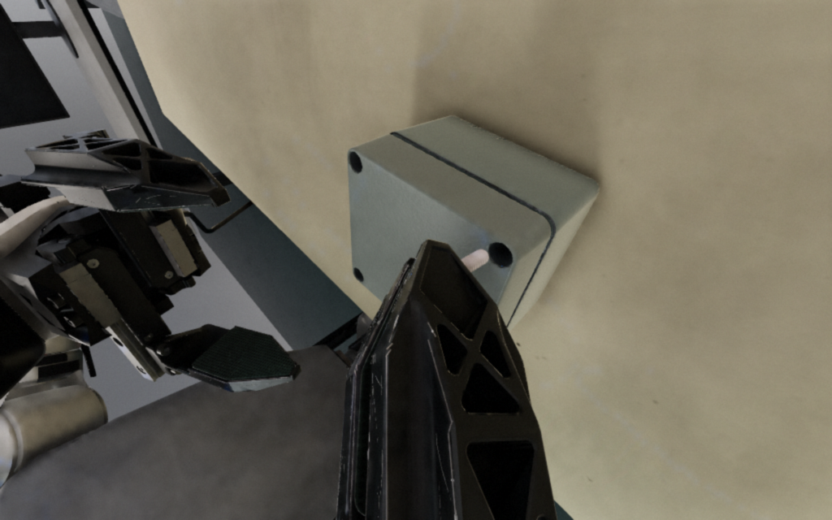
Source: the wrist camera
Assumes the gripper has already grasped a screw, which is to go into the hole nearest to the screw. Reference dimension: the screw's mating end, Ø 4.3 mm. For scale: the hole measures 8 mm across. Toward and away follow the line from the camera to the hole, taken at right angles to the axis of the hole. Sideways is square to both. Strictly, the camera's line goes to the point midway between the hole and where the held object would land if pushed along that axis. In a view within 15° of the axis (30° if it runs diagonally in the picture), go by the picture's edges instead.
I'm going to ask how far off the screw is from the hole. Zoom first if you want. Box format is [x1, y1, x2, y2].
[440, 210, 550, 320]
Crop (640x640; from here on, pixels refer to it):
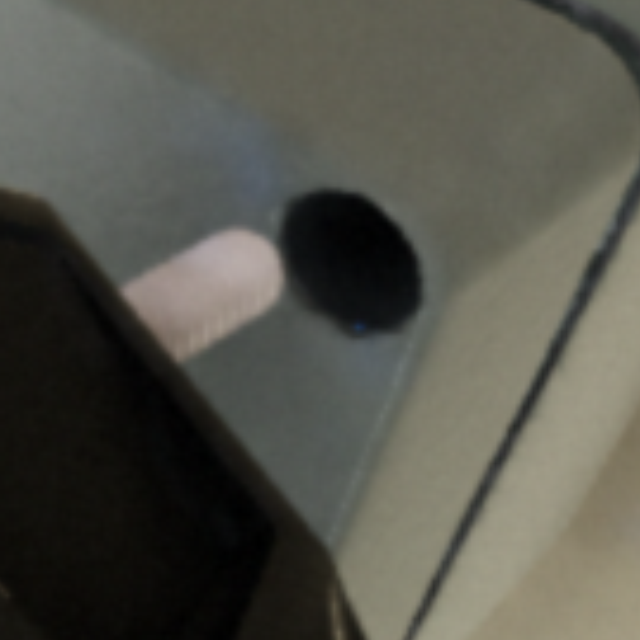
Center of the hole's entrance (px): (345, 264)
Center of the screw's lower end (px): (254, 264)
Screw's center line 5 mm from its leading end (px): (184, 305)
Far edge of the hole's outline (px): (299, 299)
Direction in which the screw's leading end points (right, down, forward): [0.74, -0.38, 0.55]
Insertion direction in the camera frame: [0.70, -0.45, 0.56]
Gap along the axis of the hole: 9.2 mm
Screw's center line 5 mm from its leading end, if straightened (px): (189, 313)
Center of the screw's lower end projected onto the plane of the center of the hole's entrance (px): (364, 181)
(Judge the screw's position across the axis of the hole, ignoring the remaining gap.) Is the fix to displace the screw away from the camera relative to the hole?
Yes
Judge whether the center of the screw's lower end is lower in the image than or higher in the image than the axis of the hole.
Higher
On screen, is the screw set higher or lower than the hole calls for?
higher
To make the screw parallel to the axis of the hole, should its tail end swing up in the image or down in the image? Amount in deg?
Down, 4.7°
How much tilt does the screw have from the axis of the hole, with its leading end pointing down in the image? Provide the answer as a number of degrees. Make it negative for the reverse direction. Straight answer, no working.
+4.7
